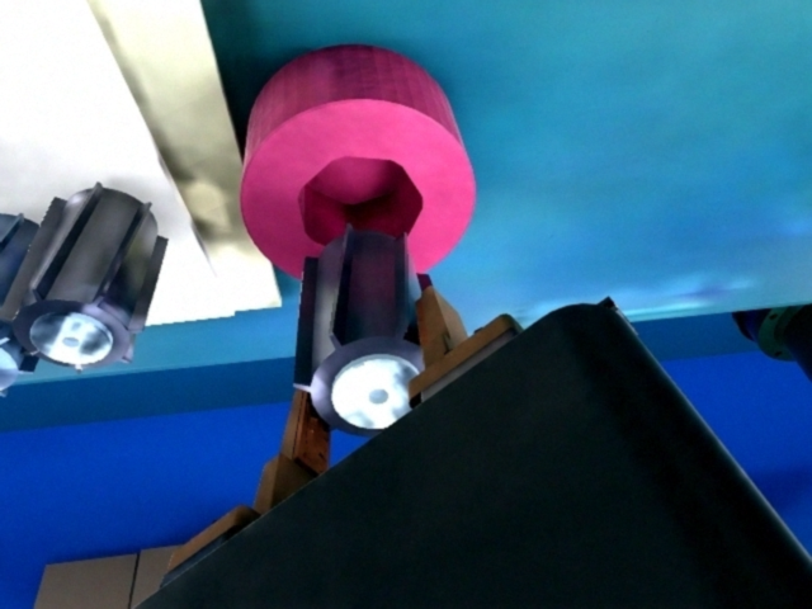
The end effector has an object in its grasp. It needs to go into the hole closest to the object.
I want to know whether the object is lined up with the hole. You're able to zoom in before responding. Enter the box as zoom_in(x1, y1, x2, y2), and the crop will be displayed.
zoom_in(170, 120, 620, 570)
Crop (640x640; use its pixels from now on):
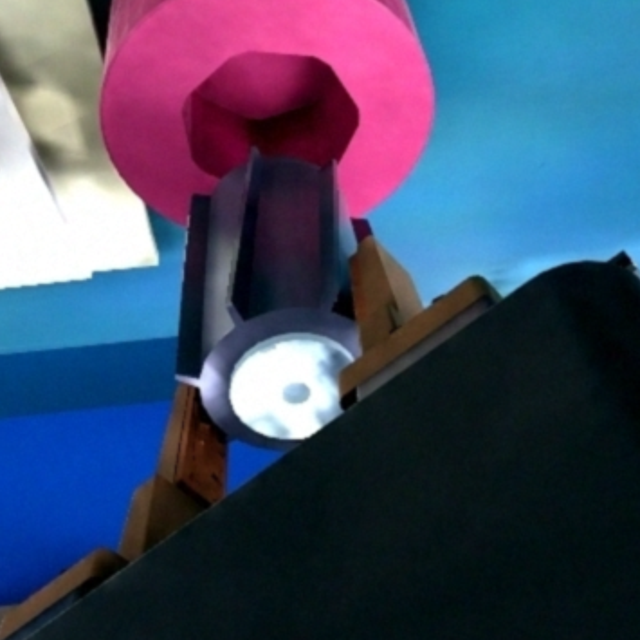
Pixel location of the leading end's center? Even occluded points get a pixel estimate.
[277, 220]
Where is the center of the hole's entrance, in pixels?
[271, 126]
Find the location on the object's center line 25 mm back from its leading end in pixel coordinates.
[282, 271]
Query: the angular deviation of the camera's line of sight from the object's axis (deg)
31°
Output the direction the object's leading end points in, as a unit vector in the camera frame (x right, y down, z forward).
[-0.11, -0.55, 0.83]
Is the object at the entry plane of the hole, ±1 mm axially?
No
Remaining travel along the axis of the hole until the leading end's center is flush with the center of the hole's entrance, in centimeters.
2.46 cm
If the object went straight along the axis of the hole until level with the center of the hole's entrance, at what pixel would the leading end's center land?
[270, 163]
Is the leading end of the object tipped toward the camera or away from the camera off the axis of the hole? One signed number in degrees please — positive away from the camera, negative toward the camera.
13
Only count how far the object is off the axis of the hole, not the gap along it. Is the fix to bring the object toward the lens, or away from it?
Toward the lens, 13.3 mm.
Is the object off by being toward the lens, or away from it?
Away from the lens, 13.3 mm.
